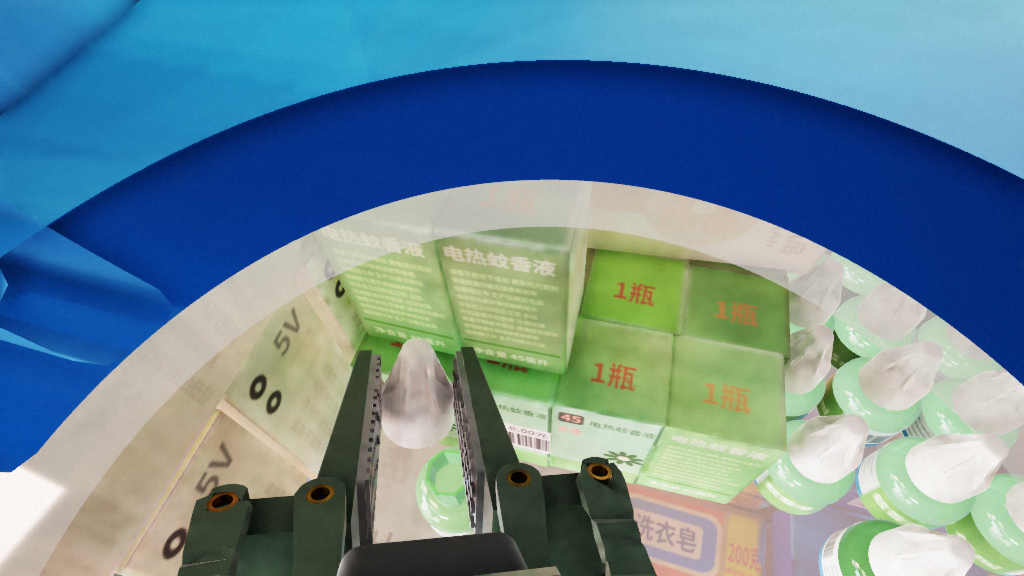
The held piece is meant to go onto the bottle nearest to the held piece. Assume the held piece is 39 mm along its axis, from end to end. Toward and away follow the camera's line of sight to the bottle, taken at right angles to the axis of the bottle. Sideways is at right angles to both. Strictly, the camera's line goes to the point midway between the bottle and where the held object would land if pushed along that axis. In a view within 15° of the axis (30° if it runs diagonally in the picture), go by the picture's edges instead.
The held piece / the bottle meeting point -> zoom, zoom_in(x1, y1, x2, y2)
zoom_in(310, 320, 560, 570)
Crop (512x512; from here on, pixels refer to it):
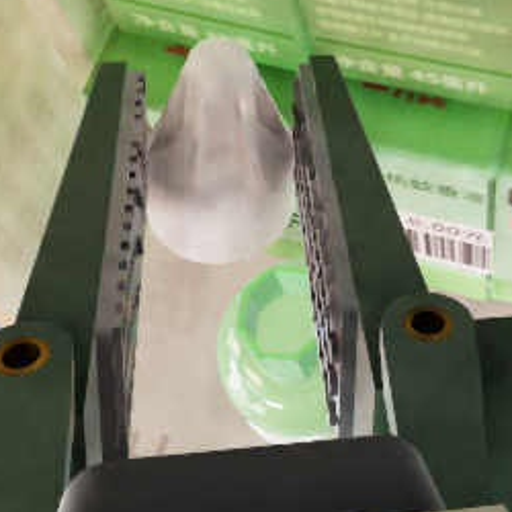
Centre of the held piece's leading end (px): (221, 201)
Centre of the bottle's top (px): (284, 312)
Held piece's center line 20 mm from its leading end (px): (220, 131)
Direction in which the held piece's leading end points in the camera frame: [-0.10, 0.76, 0.64]
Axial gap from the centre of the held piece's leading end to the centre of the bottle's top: 50.1 mm
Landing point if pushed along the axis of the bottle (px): (263, 283)
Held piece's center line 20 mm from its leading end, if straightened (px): (199, 158)
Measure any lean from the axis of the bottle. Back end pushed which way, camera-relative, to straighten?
Toward the camera.
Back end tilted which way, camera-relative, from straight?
Away from the camera.
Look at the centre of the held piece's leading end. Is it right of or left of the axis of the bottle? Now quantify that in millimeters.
1.2 mm left
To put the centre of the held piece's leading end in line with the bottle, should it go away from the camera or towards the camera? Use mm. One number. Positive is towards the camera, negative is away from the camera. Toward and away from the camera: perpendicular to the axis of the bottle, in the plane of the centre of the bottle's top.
8.1
